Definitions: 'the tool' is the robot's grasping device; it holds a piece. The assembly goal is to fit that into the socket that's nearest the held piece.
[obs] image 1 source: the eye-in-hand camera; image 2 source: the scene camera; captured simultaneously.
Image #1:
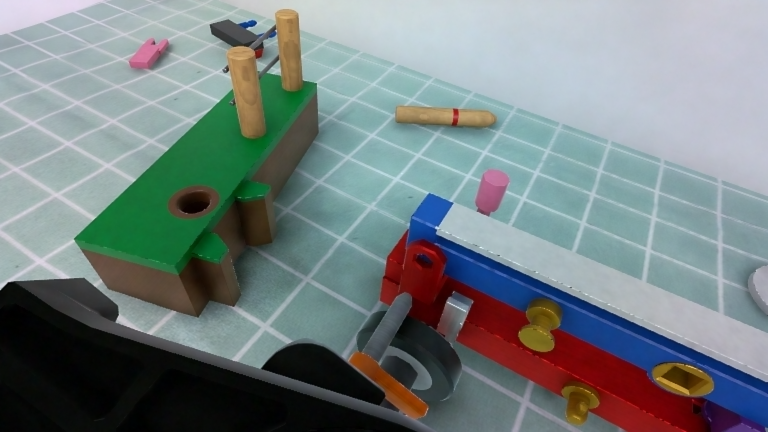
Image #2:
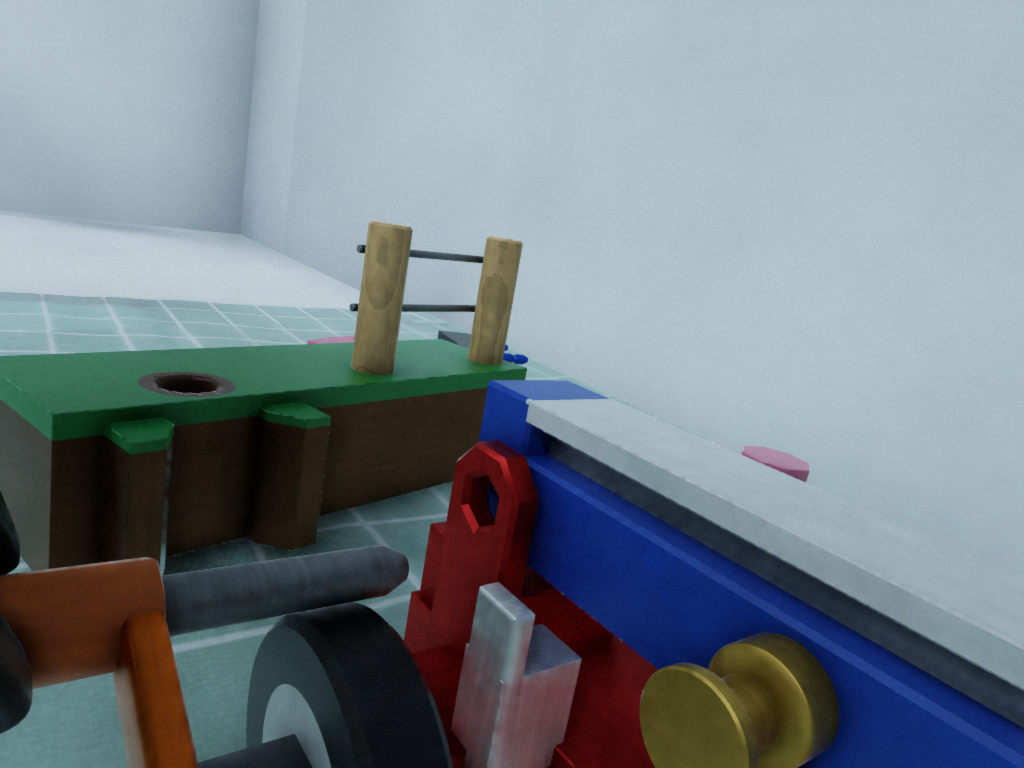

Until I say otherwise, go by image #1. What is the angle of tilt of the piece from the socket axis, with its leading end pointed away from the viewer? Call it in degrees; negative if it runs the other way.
1.2
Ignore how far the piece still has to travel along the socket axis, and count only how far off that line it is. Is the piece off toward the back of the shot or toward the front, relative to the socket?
Toward the back
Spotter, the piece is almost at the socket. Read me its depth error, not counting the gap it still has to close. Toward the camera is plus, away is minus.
-10.0 mm
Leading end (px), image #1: [407, 295]
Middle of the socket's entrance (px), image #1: [423, 262]
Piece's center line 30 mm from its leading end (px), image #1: [375, 348]
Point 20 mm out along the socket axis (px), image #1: [403, 294]
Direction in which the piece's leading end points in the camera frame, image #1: [0.47, -0.59, 0.66]
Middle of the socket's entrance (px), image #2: [479, 501]
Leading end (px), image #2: [403, 566]
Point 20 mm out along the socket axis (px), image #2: [372, 514]
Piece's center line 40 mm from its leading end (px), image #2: [131, 611]
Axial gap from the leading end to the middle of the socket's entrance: 13.1 mm
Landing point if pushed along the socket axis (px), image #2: [469, 554]
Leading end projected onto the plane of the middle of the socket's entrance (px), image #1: [419, 275]
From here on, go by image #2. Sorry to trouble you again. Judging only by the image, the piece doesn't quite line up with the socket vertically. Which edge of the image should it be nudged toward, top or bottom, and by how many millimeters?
Top, 8.8 mm
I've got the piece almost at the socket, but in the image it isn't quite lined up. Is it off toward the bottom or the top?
bottom
